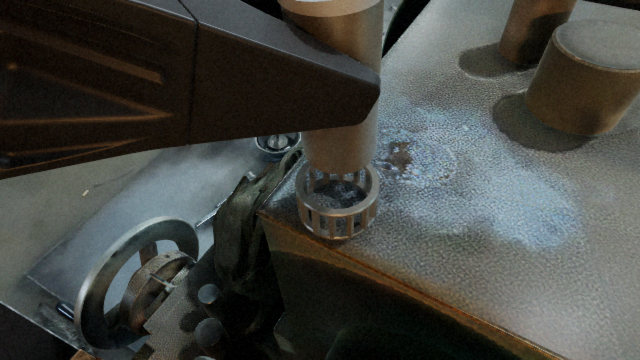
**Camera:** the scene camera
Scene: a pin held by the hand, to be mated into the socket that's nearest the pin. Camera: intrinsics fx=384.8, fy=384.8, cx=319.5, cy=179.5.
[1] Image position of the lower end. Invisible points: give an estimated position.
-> [340, 148]
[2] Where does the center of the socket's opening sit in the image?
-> [337, 180]
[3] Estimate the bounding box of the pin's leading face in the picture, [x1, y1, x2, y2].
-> [304, 123, 376, 176]
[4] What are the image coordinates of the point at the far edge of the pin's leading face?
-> [340, 123]
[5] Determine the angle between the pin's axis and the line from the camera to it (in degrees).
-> 44.1
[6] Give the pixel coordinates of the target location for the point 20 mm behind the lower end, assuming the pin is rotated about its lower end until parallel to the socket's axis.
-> [340, 87]
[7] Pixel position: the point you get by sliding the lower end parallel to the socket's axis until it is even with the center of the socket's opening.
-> [339, 174]
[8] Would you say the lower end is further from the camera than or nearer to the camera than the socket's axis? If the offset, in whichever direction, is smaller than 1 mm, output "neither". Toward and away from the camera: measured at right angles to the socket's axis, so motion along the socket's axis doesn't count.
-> further
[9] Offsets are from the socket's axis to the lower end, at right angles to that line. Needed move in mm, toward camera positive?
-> 2 mm
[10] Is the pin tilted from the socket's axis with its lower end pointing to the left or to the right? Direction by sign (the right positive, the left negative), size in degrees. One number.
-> 2.3
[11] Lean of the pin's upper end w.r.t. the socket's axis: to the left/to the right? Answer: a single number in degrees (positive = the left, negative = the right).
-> 2.3
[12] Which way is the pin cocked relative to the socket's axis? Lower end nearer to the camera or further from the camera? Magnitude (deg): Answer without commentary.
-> 0.9° further
